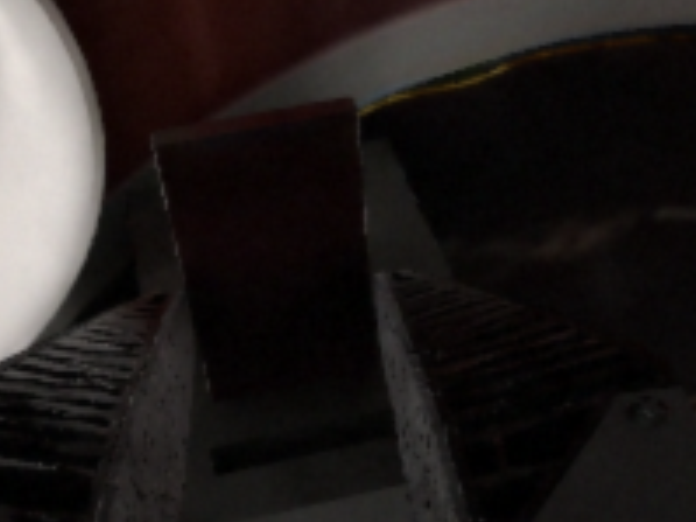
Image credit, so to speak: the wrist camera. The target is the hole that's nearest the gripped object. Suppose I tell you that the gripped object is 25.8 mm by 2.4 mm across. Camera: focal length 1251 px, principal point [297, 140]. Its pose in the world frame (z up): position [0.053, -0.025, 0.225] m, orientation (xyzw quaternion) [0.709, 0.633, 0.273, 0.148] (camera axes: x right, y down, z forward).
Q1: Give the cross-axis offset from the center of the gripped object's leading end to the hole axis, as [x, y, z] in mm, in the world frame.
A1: [0.0, -0.2, 9.5]
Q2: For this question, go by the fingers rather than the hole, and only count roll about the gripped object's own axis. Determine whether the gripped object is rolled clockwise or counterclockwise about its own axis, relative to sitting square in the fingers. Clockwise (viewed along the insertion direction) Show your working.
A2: Across its leading end, its midline runs from [211, 398] to [376, 366]
Square in the fingers, that would run from [210, 390] to [378, 374]
So it's rolled about 7° counterclockwise
Answer: counterclockwise
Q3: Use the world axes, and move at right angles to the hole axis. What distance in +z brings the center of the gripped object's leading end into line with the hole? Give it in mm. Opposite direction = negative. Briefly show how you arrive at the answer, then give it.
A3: Move right ≈ 0.8 mm, along [-0.05, 0.99, 0.10]
Move away from the camera ≈ -9.4 mm, along [0.00, 0.10, -0.99]
z: 0.8 × 0.1 + -9.4 × -0.99 = 9.4 mm
Answer: 9.4
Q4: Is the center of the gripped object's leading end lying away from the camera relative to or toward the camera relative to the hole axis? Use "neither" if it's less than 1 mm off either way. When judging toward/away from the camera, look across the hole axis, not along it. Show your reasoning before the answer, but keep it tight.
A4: Leading end at [294, 382], hole at [307, 440]
Gap along the axis ≈ 2.7 mm
Pushed straight in, it lands at [296, 394]
Its miss has a component of 47.6 px away from the camera
Scale that way ≈ 5.03 px/mm
Offset = 47.6 / 5.03 = 9.5 mm
Answer: away
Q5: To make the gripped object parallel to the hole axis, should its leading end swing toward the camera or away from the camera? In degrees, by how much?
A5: toward, 9°
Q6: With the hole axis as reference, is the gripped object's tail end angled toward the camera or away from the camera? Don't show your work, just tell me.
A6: toward
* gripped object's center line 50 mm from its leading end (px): [259, 151]
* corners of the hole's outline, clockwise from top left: [209, 448], [396, 406], [406, 433], [214, 476]
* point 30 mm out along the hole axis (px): [287, 290]
